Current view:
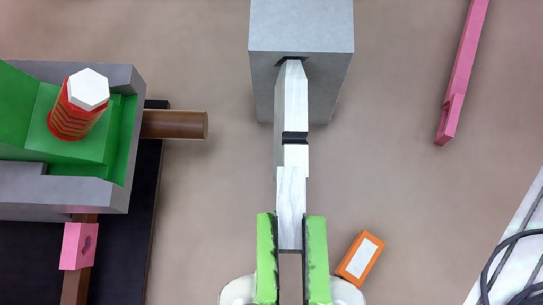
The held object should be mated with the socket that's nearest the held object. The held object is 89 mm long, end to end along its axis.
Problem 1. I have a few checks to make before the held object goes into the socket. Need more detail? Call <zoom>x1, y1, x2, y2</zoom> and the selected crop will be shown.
<zoom>200, 0, 370, 170</zoom>
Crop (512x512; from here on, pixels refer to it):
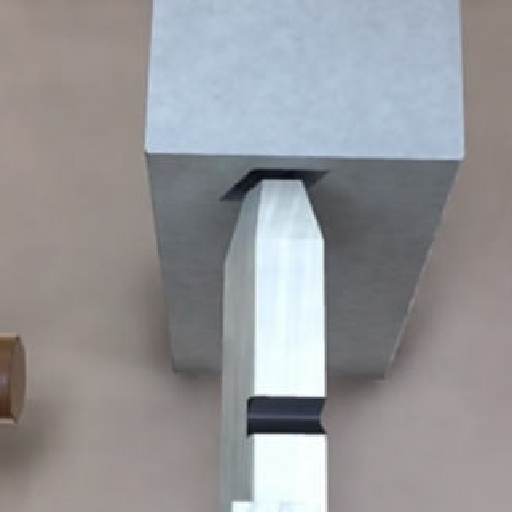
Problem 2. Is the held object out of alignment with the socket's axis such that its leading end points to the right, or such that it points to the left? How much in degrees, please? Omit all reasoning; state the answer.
1° left
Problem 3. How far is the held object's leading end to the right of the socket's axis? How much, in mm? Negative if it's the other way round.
0.1
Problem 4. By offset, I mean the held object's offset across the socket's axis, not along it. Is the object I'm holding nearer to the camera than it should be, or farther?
It's nearer than it should be.
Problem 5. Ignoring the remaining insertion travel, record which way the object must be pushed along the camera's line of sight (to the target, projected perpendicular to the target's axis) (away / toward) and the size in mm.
Away, 1.5 mm
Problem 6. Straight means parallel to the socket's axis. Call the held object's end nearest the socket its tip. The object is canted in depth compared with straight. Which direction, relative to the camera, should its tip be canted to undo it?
Toward the camera
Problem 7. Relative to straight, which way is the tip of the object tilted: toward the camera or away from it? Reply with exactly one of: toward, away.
away
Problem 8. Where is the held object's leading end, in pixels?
[273, 186]
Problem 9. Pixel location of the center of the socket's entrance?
[273, 185]
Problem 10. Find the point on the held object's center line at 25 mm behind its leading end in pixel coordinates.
[272, 327]
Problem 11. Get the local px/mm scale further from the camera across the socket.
3.2
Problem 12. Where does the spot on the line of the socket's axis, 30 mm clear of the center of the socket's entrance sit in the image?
[269, 359]
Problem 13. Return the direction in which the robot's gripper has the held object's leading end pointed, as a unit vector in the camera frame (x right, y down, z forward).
[0.02, -0.94, 0.34]
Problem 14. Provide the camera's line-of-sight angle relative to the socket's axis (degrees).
60
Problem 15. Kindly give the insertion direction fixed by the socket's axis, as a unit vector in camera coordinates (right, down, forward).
[0.03, -0.96, 0.29]
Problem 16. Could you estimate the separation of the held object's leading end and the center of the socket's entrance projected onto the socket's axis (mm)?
0.9
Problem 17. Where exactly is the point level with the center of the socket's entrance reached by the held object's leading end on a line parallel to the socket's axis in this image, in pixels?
[273, 181]
